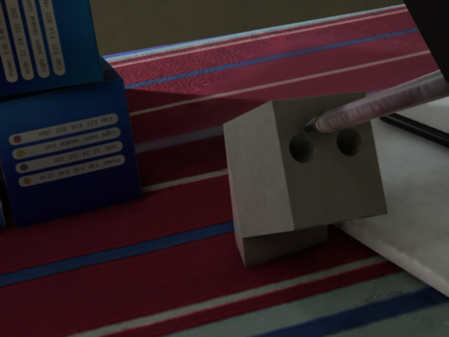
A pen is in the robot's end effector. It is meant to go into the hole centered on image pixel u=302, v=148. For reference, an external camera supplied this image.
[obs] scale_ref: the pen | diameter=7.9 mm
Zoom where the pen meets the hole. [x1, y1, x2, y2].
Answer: [250, 80, 370, 200]
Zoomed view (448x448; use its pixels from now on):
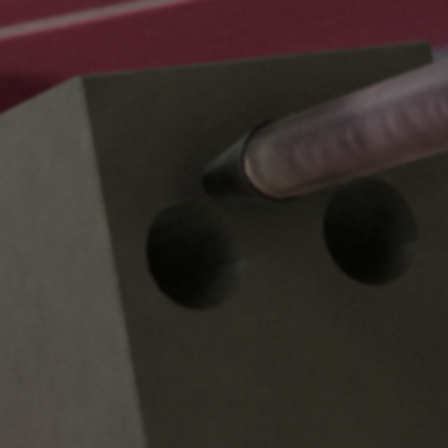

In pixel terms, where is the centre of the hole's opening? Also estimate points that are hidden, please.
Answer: [196, 254]

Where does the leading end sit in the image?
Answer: [216, 181]

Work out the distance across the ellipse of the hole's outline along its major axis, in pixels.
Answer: 115

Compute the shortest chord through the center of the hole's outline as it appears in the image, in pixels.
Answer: 99

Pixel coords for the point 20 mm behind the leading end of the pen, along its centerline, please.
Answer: [291, 156]

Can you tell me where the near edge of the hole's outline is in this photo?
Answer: [149, 271]

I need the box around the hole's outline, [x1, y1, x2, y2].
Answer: [146, 198, 246, 309]

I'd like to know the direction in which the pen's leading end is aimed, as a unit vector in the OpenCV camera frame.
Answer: [-0.26, 0.07, 0.96]

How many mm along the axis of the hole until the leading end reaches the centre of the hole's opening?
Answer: 1 mm

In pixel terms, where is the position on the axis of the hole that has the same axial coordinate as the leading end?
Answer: [201, 252]

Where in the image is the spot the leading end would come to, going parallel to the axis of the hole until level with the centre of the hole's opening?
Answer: [212, 183]

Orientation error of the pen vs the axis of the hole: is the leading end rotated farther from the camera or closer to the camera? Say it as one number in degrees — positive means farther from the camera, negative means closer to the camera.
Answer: 9

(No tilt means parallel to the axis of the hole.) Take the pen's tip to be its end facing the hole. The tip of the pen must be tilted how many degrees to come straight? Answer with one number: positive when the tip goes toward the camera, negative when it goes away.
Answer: +9°

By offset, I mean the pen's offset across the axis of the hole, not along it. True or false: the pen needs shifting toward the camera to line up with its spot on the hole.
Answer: True

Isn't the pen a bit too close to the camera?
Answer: No

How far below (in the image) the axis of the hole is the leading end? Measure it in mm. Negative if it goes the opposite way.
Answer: -6

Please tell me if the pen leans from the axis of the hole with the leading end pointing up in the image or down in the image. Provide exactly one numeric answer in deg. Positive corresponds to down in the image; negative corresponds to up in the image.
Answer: -1
